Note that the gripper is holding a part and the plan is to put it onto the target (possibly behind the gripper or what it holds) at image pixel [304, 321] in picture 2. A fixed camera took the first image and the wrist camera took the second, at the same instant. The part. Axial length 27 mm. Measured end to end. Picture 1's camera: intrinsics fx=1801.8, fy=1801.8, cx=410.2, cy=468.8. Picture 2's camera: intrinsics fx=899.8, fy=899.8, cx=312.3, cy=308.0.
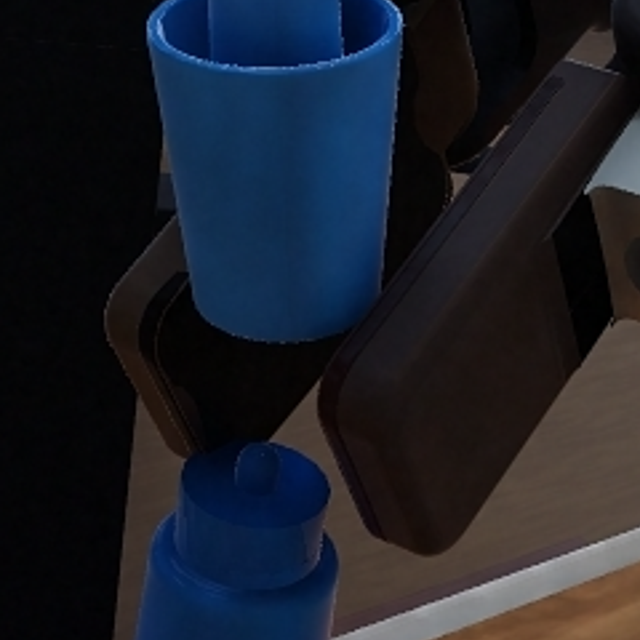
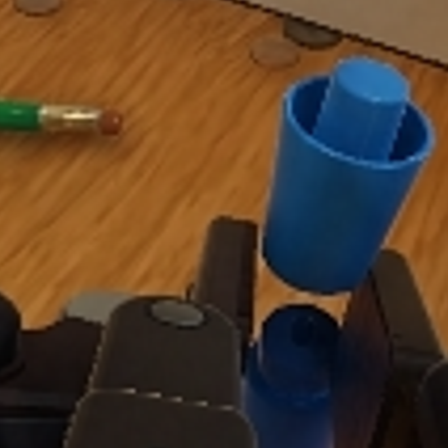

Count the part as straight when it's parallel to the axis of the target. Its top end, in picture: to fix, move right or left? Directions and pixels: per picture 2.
left
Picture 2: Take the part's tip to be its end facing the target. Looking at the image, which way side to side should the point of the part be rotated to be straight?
Right
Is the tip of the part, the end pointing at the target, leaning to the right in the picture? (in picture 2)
No
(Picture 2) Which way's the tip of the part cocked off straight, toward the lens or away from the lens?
Toward
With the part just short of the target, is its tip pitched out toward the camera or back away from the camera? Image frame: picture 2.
Out toward the camera
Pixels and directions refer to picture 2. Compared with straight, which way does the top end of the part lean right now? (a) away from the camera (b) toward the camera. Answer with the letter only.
a
